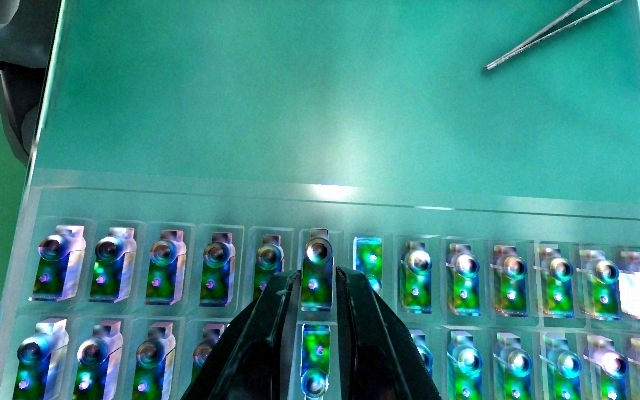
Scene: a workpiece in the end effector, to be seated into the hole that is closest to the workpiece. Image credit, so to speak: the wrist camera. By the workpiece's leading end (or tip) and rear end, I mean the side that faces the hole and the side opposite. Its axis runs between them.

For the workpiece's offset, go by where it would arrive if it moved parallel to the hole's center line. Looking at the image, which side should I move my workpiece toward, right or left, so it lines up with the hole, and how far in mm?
Right, 0.9 mm
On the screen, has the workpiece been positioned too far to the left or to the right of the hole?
It has been positioned too far to the left.
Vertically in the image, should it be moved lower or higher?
Lower
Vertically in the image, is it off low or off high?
High
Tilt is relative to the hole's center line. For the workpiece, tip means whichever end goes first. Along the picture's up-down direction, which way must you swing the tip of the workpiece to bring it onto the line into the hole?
Upward
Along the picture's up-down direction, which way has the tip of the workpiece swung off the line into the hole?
Downward
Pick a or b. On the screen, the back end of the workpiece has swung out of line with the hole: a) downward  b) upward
b
